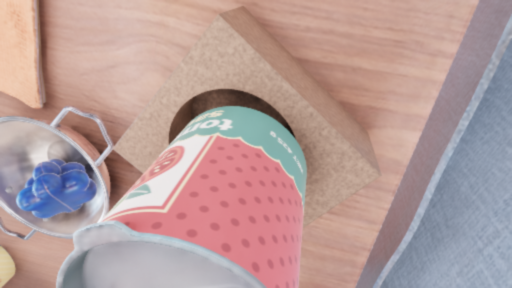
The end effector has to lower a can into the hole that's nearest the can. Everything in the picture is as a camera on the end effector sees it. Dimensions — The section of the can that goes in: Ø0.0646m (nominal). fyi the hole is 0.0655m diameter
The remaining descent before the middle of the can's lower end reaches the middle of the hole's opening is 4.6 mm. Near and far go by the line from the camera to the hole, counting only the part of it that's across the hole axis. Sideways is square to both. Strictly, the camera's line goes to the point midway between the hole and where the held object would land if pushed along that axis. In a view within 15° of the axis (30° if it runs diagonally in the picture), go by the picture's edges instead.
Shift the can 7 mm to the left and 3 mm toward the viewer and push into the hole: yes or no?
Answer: Yes. It's already straight, so go ahead.
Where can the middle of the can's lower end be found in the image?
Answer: (239, 167)
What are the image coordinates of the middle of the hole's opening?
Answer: (231, 153)
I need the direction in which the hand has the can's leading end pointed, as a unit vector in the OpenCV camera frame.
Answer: [0.18, -0.46, 0.87]
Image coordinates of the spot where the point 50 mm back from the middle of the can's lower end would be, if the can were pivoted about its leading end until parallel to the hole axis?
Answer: (208, 241)
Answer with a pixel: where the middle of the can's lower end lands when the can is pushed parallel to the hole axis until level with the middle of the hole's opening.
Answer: (241, 163)
